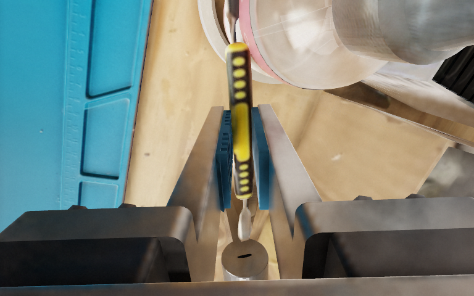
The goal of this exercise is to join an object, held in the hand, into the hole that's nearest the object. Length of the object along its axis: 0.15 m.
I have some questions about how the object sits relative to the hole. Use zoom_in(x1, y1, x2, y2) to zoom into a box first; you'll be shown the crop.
zoom_in(190, 170, 290, 270)
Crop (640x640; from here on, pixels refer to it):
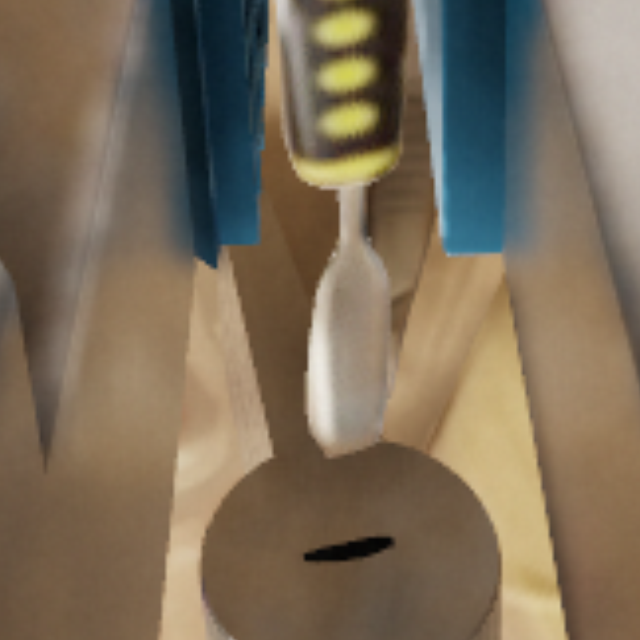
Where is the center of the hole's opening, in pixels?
x=349, y=551
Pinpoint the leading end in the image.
x=350, y=450
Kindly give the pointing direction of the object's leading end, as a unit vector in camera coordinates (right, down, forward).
[0.04, 0.88, 0.47]
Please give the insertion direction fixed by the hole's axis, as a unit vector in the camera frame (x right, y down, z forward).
[0.05, 0.90, 0.43]
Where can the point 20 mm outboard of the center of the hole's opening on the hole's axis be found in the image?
x=341, y=397
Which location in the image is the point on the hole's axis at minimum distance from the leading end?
x=346, y=492
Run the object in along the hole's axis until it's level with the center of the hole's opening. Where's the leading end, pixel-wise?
x=353, y=509
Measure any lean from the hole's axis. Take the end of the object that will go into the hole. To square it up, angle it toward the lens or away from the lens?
Toward the lens
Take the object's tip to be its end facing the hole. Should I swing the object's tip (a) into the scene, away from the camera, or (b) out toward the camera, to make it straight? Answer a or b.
b
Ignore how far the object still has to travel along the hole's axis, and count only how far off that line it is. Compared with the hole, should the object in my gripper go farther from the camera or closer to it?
It should go closer to the camera.
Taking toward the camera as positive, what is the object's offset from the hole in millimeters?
-5.1 mm
